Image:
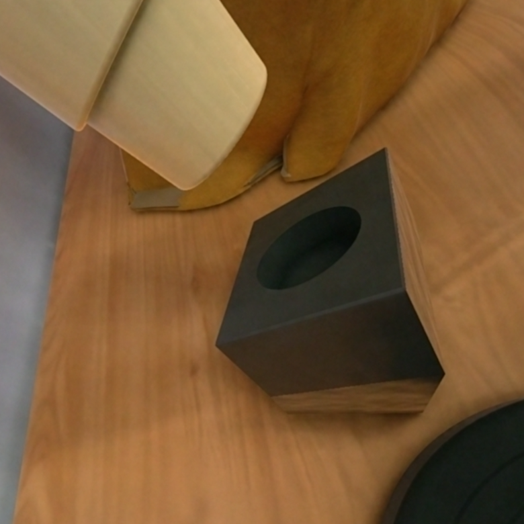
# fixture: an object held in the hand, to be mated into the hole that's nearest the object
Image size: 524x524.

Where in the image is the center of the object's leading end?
(220, 134)
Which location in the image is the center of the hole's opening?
(303, 247)
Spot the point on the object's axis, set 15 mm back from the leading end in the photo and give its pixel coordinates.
(155, 70)
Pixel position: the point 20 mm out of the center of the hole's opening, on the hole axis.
(259, 179)
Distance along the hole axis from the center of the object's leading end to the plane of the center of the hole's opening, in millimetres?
31.9 mm
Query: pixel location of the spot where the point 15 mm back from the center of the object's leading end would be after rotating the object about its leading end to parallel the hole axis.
(166, 54)
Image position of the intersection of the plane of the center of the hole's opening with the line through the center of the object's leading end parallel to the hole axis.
(299, 253)
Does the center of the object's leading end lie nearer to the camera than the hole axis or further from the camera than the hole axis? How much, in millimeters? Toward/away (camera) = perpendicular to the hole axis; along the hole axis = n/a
Nearer, 1.5 mm
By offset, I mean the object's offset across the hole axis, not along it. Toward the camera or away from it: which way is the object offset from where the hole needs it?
Toward
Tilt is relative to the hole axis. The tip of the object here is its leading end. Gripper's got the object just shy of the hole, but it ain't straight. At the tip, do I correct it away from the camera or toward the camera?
Toward
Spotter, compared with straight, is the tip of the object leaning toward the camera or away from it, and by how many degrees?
Away from the camera, 7°
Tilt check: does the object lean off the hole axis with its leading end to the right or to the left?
Right
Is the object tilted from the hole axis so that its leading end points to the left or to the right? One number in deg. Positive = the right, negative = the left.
+11
